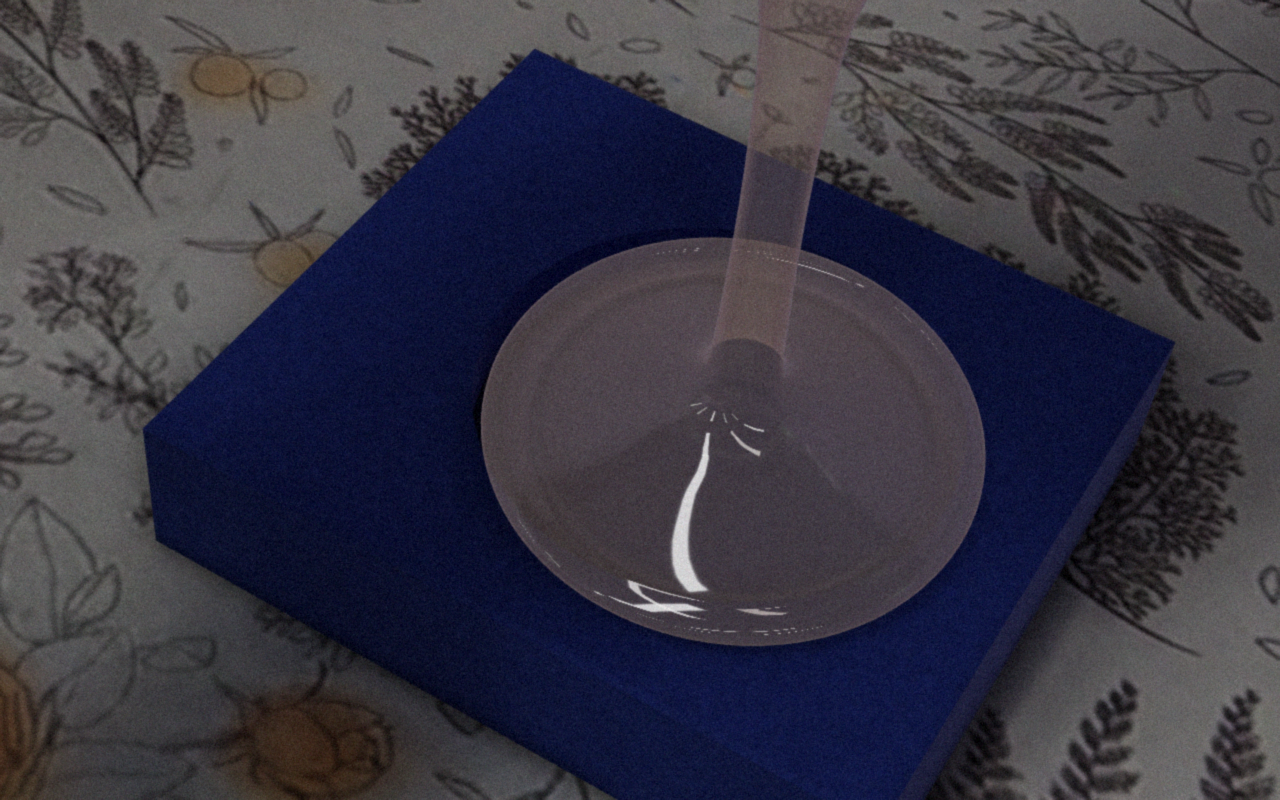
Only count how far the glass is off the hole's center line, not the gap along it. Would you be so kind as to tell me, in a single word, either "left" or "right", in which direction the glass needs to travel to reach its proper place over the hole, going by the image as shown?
left
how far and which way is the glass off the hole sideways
2.6 mm right
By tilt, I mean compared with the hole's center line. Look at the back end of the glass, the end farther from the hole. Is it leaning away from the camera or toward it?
Toward it
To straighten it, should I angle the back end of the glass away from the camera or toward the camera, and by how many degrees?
Away from the camera, 4 degrees
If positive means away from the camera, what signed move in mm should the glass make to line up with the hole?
+9.0 mm
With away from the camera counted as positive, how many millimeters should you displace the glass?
9.0 mm
